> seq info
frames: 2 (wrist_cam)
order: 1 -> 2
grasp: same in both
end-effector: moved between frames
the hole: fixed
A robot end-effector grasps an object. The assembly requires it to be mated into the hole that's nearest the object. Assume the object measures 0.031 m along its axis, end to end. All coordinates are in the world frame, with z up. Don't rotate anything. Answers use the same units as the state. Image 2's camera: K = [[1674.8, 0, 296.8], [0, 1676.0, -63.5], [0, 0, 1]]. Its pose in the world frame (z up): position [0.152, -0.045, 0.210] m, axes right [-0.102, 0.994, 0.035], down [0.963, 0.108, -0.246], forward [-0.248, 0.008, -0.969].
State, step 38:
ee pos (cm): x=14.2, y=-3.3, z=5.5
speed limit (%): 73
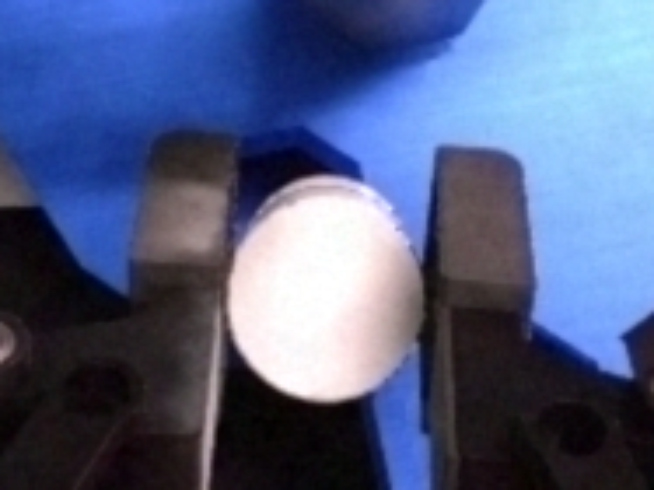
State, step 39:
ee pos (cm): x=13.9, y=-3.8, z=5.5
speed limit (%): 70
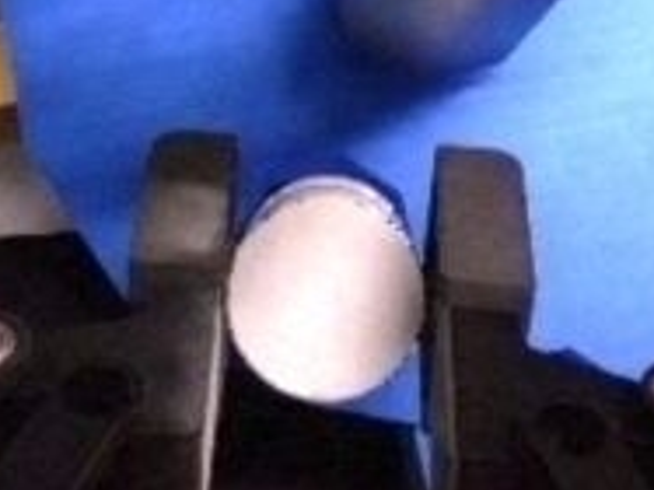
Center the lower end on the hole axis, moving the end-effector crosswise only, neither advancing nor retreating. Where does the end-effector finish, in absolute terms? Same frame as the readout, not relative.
x=13.7, y=-3.8, z=5.5

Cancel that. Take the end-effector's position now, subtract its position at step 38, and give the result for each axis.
x=-0.3, y=-0.5, z=0.0
